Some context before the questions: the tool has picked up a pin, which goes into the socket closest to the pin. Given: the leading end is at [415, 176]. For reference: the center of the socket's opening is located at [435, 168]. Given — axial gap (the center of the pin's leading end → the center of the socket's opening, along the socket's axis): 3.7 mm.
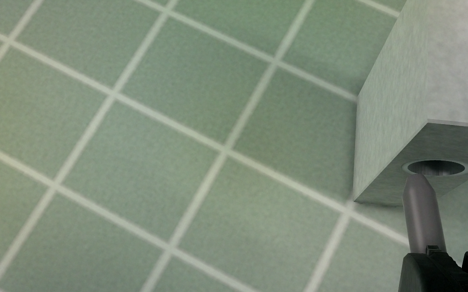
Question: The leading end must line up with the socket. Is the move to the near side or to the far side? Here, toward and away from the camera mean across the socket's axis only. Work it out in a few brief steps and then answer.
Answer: Leading end at [415, 176], socket at [435, 168]
Gap along the axis ≈ 3.7 mm
Pushed straight in, it lands at [415, 162]
Its miss has a component of 5.7 px to the near side
Scale that way ≈ 1.15 px/mm
Offset = 5.7 / 1.15 = 5.0 mm
So: far side
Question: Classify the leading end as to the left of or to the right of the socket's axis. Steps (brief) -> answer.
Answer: Leading end at [415, 176], socket at [435, 168]
Gap along the axis ≈ 3.7 mm
Pushed straight in, it lands at [415, 162]
Its miss has a component of 20.0 px left
Scale that way ≈ 4.2 px/mm
Offset = 20.0 / 4.2 = 4.8 mm
So: left
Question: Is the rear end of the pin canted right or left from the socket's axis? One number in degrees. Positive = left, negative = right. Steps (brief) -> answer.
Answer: Leading end at [415, 176]
10 mm back along its center line: [422, 214]
If it were straight, that would be at [415, 215]
The difference has a component of 7.0 px right
At about 4.39 px/mm, that's 7.0 / 4.39 = 1.6 mm
Its rear end leans asin(1.6 / 10) = 9° that way, so its leading end points left
So: -9
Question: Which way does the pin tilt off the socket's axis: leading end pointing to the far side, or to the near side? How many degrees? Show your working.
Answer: If it were straight, the pin would be seen about 74° from end-on
It's seen about 70° from end-on
Its rear end leans 74 - 70 = 4° to the near side, so its leading end points to the far side
So: 4° to the far side
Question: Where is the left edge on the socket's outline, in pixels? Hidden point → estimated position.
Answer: [407, 167]
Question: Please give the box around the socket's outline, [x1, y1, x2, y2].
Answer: [407, 160, 465, 175]
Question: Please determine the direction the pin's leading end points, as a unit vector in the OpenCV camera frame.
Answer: [-0.01, -0.90, 0.43]
